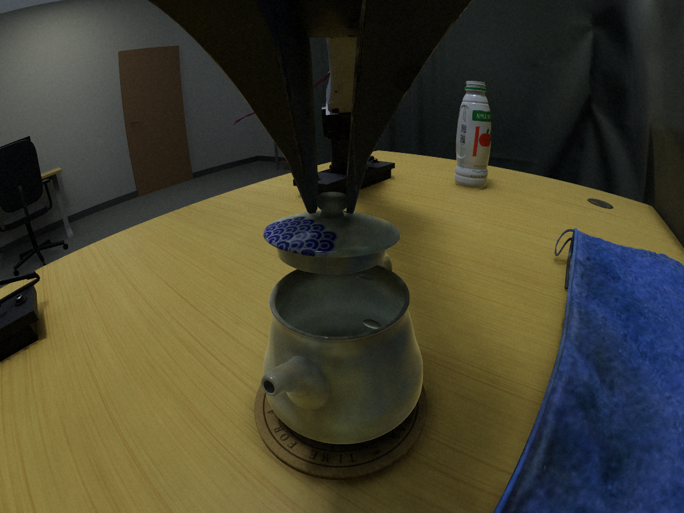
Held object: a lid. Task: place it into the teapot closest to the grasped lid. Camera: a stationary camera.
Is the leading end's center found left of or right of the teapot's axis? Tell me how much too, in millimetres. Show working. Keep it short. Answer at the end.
Leading end at [331, 252], teapot at [339, 292]
Gap along the axis ≈ 10.7 mm
Pushed straight in, it lands at [332, 271]
Its miss has a component of 5.5 px left
Scale that way ≈ 2.14 px/mm
Offset = 5.5 / 2.14 = 2.6 mm
So: left, 2.6 mm

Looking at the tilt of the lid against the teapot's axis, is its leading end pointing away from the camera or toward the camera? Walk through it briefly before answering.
If it were straight, the lid would be seen about 63° from end-on
It's seen about 69° from end-on
Its back end leans 69 - 63 = 6° away from the camera, so its leading end points toward the camera
So: toward

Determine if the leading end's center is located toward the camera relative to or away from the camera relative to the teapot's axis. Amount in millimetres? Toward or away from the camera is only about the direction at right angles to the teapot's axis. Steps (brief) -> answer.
Leading end at [331, 252], teapot at [339, 292]
Gap along the axis ≈ 10.7 mm
Pushed straight in, it lands at [332, 271]
Its miss has a component of 20.6 px away from the camera
Scale that way ≈ 1.13 px/mm
Offset = 20.6 / 1.13 = 18.2 mm
So: away, 18.2 mm

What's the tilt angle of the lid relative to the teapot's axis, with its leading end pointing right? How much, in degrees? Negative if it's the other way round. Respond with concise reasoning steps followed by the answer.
Leading end at [331, 252]
20 mm back along its center line: [332, 211]
If it were straight, that would be at [329, 212]
The difference has a component of 2.6 px right
At about 2.21 px/mm, that's 2.6 / 2.21 = 1.2 mm
Its back end leans asin(1.2 / 20) = 3° that way, so its leading end points left
So: -3
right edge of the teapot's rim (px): [404, 288]
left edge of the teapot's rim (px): [274, 294]
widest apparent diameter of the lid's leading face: 108 px
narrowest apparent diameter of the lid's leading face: 40 px
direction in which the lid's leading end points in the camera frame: [-0.02, 0.93, 0.38]
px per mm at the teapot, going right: 2.3
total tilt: 6 degrees
